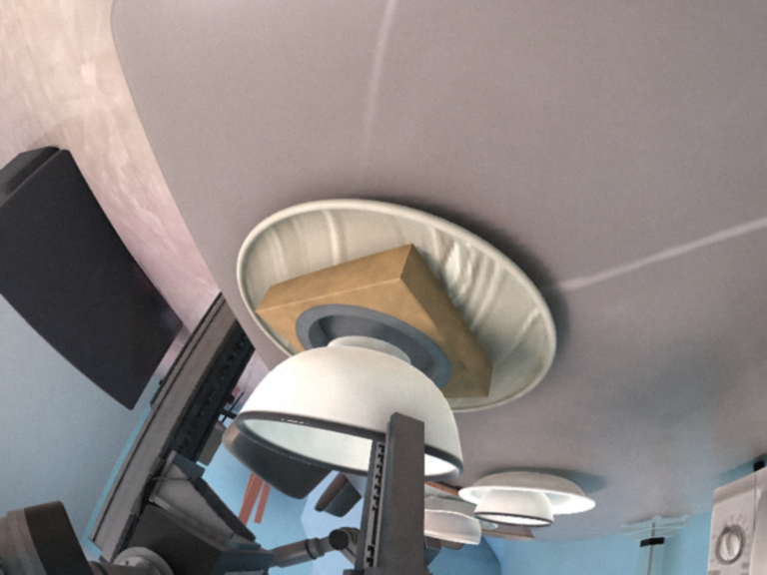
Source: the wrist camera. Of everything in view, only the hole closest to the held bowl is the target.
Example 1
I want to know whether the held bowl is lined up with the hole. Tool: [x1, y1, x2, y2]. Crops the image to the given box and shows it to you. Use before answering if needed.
[240, 230, 540, 530]
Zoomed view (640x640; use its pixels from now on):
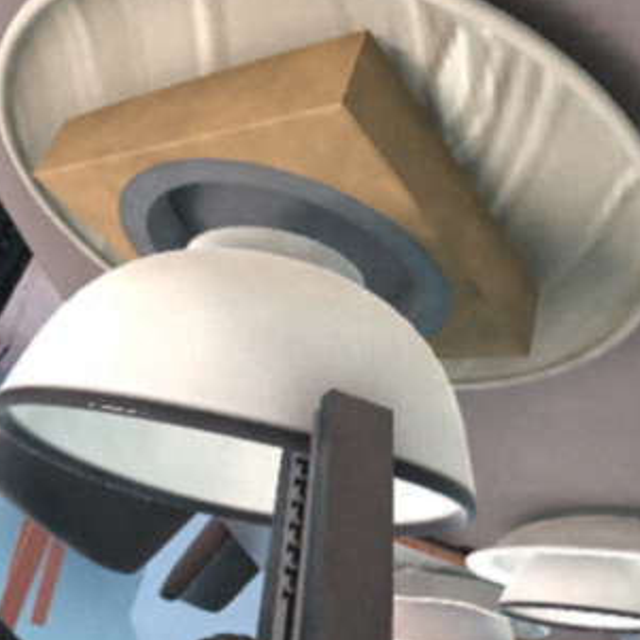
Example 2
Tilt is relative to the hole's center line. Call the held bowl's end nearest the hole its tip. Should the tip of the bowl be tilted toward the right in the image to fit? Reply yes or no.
yes
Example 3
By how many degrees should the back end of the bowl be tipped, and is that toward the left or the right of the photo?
7°, toward the left.
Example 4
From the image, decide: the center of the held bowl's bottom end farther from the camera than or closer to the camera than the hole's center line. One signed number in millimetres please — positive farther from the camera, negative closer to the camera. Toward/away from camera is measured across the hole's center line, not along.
-11
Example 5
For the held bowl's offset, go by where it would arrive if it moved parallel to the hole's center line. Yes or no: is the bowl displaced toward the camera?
Yes
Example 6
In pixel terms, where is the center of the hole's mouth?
x=278, y=271
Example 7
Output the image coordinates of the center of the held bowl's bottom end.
x=274, y=272
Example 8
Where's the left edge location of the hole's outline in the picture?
x=146, y=221
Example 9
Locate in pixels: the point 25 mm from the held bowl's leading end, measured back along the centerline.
x=255, y=358
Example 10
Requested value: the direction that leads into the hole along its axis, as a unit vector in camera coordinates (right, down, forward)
[0.29, -0.73, 0.62]
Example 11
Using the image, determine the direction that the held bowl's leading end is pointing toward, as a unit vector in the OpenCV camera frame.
[0.17, -0.78, 0.61]
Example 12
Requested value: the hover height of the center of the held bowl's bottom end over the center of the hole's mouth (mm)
6
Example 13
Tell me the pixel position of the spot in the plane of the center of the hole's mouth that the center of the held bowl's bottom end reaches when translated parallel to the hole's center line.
x=281, y=253
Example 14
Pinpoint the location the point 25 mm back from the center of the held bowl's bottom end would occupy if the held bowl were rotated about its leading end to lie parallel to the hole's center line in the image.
x=243, y=354
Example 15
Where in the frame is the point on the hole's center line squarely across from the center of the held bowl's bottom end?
x=271, y=289
